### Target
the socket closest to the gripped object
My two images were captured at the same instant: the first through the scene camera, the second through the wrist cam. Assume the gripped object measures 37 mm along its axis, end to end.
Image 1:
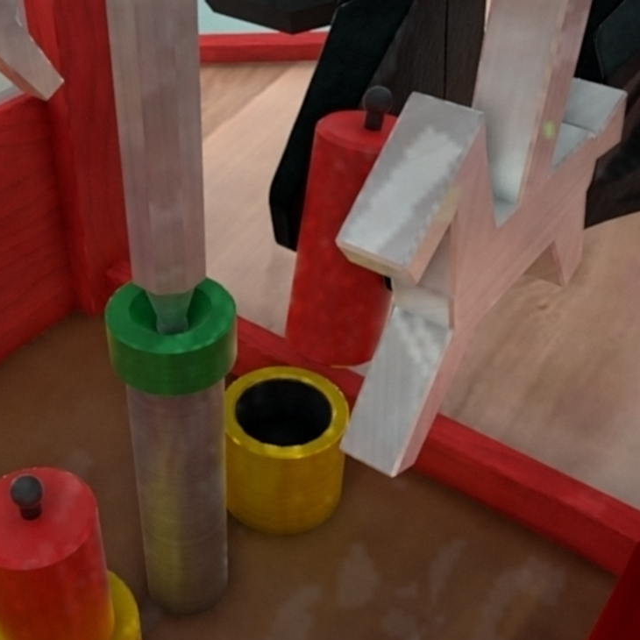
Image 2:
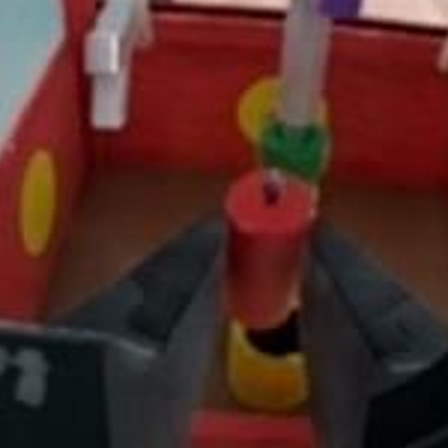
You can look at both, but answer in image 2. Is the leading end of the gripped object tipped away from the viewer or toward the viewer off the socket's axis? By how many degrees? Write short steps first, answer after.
If it were straight, the gripped object would be seen about 40° from end-on
It's seen about 30° from end-on
Its tail end leans 40 - 30 = 10° toward the viewer, so its leading end points away from the viewer
So: 10° away

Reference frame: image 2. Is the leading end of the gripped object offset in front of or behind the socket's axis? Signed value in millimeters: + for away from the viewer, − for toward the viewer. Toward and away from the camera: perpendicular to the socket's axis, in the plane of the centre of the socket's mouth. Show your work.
Image 2: leading end at [257, 299], socket at [277, 329]
Image 1: leading end at [332, 342], socket at [283, 409]
Let g be the gap along the axis, d the offset away from image 2's camera, and s the offset to the right in image 2
s ≈ -5.1 mm
In image 2 it looks 5.2 mm out along the axis: 0.62 g + 0.79 d + 0.02 s = 5.2
In image 1 it looks 9.8 mm out along the axis: 0.71 g - 0.55 d + 0.44 s = 9.8
Solving: g = 13.8 mm, d = -4.1 mm
So: -4.1
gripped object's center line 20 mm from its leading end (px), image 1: [356, 215]
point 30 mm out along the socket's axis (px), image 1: [290, 248]
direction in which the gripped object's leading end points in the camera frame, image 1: [-0.09, 0.83, 0.55]
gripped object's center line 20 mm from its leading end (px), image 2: [265, 242]
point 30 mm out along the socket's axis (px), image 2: [292, 231]
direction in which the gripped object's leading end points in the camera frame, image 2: [-0.04, 0.61, 0.79]
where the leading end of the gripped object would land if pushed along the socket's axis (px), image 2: [252, 340]
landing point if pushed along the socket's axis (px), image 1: [326, 410]
